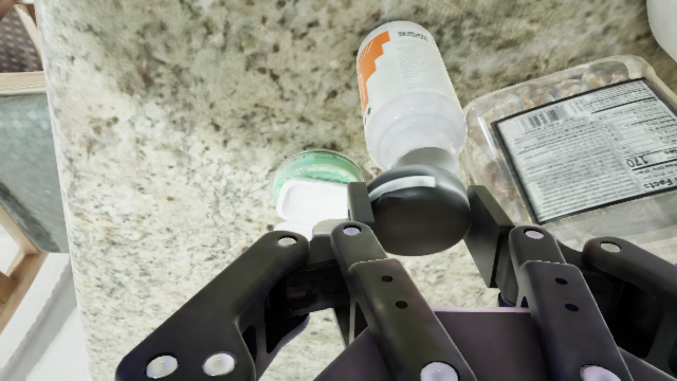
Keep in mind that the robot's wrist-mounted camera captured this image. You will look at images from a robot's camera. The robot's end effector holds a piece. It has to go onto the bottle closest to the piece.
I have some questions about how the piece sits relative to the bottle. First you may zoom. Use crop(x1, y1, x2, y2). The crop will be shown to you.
crop(310, 50, 560, 300)
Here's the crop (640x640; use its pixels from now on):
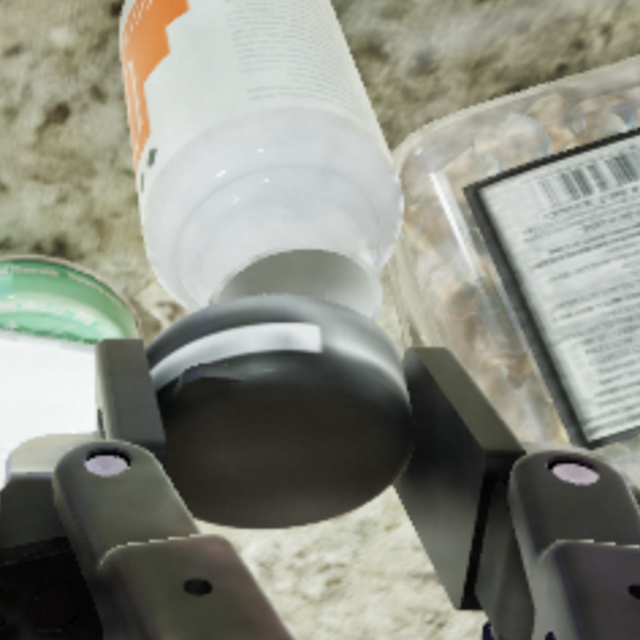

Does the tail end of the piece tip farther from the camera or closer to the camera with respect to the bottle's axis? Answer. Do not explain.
Farther

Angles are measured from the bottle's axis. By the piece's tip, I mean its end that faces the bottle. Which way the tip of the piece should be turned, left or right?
It should be turned to the left.

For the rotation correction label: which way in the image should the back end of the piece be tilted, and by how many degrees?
Right, 5°

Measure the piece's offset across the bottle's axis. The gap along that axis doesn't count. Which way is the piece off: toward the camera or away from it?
Toward the camera, 18 mm.

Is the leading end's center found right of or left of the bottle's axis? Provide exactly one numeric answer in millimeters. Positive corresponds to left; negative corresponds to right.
7

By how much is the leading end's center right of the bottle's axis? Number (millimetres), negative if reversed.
-7
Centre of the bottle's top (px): [293, 311]
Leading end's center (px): [264, 382]
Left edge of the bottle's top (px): [206, 331]
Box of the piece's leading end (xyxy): [131, 292, 400, 458]
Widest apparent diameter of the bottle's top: 178 px
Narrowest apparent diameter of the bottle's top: 123 px
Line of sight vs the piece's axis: 52 degrees
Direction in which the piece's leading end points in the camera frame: [0.03, -0.77, 0.64]

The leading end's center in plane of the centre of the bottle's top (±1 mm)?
No
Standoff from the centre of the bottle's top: 31 mm
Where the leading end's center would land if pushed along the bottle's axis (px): [235, 248]
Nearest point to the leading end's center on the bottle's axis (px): [327, 445]
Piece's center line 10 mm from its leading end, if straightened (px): [275, 433]
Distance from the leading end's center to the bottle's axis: 19 mm
